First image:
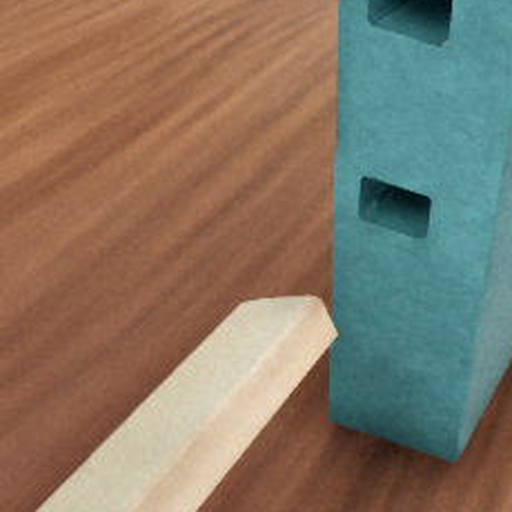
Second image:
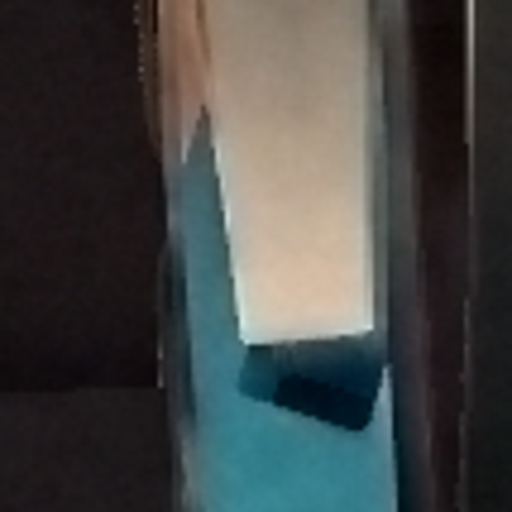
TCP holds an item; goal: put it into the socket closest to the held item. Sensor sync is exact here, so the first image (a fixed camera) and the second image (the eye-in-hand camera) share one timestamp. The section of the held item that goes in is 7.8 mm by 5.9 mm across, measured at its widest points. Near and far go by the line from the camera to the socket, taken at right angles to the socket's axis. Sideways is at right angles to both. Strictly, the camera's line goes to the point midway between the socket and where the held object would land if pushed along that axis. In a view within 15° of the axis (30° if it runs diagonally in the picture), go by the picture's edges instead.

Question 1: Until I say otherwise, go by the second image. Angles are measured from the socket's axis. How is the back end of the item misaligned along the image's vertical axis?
Tilted up
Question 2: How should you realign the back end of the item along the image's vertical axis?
Tilt it down
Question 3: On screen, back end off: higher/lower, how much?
Higher, 2°
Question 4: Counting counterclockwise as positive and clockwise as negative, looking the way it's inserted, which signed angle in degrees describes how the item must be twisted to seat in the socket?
-21°
